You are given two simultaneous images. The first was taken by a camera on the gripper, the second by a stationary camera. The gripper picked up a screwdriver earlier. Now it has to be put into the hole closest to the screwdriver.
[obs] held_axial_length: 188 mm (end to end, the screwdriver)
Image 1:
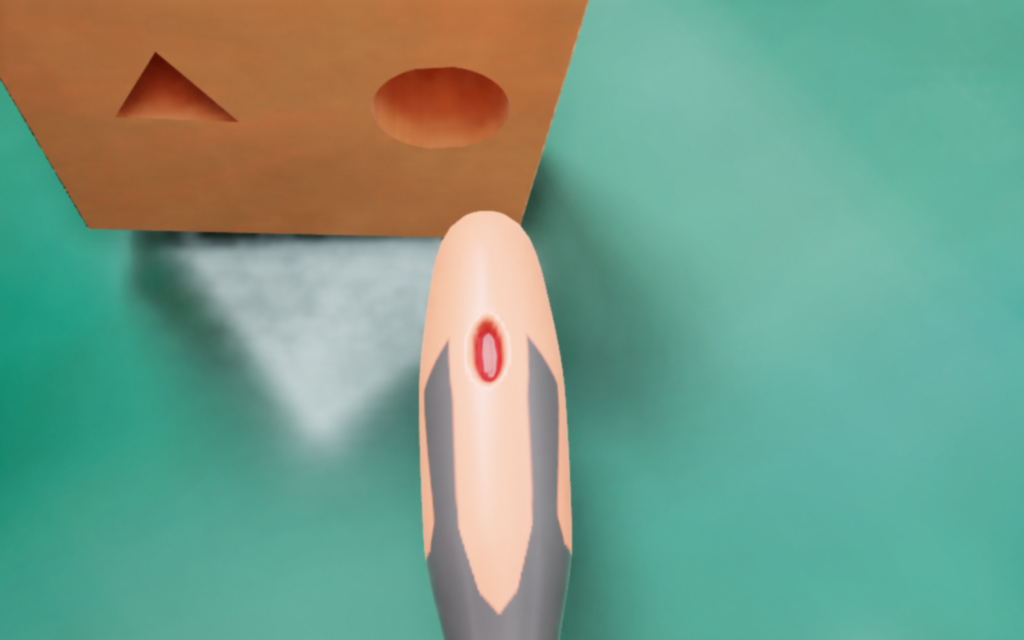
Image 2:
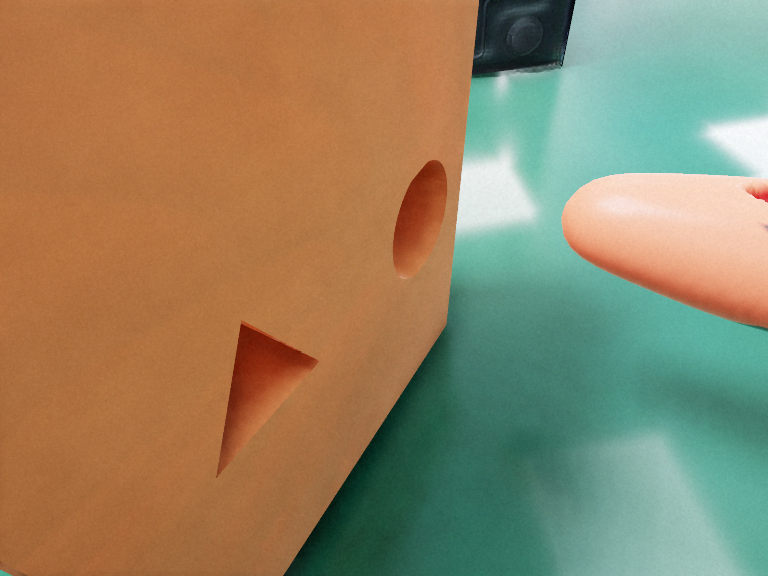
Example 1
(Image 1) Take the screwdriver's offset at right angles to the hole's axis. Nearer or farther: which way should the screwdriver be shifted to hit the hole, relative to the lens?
Farther
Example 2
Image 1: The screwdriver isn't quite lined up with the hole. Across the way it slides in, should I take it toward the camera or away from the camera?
away
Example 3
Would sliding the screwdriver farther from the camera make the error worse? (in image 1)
No
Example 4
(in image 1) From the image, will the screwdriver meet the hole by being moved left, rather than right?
Yes
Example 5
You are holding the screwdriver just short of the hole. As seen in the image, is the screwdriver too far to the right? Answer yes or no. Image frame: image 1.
Yes
